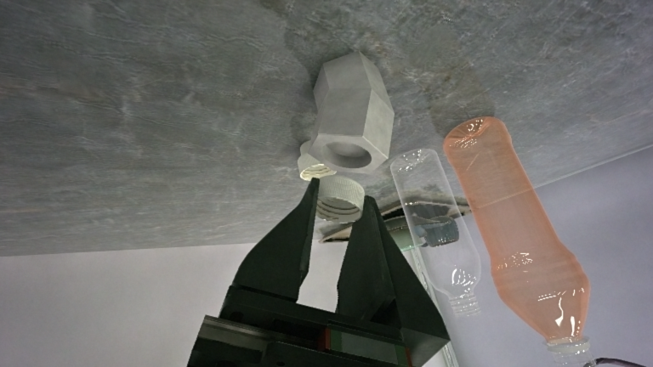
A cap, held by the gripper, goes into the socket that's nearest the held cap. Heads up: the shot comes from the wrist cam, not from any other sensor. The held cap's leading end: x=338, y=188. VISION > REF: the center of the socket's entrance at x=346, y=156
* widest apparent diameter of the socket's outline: 51 px
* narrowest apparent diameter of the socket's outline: 25 px
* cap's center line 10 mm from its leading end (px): x=336, y=204
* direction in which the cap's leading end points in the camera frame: [0.18, -0.83, 0.53]
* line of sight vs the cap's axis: 59°
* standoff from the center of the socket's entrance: 21.6 mm
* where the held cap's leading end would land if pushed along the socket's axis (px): x=345, y=156

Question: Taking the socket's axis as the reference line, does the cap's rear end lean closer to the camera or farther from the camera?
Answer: closer

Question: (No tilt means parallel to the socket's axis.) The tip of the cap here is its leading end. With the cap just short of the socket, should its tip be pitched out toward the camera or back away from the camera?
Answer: Out toward the camera
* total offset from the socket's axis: 0.2 mm
